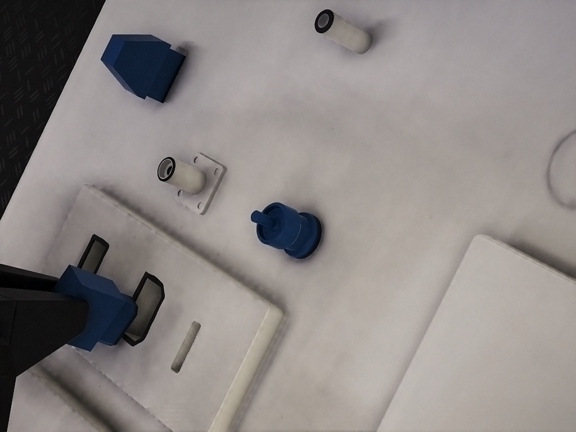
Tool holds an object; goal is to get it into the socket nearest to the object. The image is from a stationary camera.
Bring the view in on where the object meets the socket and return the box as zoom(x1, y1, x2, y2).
zoom(40, 220, 220, 400)
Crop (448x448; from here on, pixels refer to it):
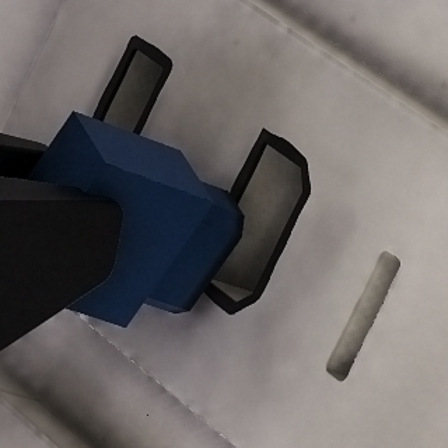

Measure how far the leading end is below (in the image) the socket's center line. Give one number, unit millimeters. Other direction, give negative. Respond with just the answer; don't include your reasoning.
6.0

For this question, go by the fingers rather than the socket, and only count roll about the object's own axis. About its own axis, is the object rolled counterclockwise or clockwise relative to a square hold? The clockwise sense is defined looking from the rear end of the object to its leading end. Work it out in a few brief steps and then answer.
Across its leading end, its midline runs from [170, 305] to [239, 207]
Square in the fingers, that would run from [176, 312] to [233, 200]
So it's rolled about 13° clockwise
=> clockwise

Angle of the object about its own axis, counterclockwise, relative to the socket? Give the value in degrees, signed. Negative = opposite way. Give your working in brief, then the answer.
Across its leading end, its midline runs from [170, 305] to [239, 207]
Matched to the socket, that would run from [176, 312] to [232, 200]
So it's rolled about 14° clockwise
=> -14

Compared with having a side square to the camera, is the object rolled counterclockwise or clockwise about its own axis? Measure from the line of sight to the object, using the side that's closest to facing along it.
clockwise

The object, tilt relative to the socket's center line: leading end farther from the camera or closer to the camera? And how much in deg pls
1° closer

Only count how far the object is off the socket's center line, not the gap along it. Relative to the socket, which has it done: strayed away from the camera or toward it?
away

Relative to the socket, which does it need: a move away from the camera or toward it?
toward
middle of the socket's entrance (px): [254, 225]
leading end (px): [204, 256]
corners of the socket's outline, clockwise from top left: [263, 140], [311, 174], [244, 310], [198, 274]
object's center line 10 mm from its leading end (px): [146, 236]
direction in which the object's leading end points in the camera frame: [0.69, 0.31, 0.65]
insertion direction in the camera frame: [0.69, 0.29, 0.67]
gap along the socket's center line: 2.0 mm
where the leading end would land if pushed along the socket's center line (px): [216, 260]
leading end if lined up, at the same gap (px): [242, 221]
